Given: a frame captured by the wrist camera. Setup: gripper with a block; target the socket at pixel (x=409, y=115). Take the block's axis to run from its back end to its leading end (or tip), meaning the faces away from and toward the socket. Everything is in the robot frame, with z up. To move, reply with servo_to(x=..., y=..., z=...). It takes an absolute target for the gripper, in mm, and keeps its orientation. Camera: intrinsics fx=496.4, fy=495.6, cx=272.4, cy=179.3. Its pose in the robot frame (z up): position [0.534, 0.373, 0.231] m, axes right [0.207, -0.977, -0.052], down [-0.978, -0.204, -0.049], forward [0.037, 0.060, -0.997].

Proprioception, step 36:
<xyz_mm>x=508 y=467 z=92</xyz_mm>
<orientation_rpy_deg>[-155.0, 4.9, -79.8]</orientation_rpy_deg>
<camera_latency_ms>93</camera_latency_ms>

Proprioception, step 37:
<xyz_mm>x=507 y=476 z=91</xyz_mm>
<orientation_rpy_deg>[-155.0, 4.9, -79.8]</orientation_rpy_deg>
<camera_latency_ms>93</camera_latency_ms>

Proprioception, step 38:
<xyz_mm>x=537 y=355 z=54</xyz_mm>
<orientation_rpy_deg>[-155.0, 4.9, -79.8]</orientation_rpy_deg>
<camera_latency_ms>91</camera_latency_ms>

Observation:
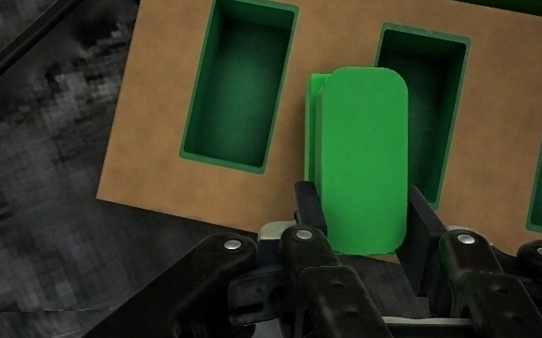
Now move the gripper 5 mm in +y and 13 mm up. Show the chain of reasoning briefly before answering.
Now at x=537 y=355 z=54
Move by x=0 y=5 z=13
x: 537 + 0 = 537
y: 355 + 5 = 360
z: 54 + 13 = 67
Final answer: servo_to(x=537, y=360, z=67)

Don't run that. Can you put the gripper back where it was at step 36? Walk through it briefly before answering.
Now at x=537 y=355 z=54
Move by x=-29 y=112 z=38
x: 537 - 29 = 508
y: 355 + 112 = 467
z: 54 + 38 = 92
Final answer: servo_to(x=508, y=467, z=92)
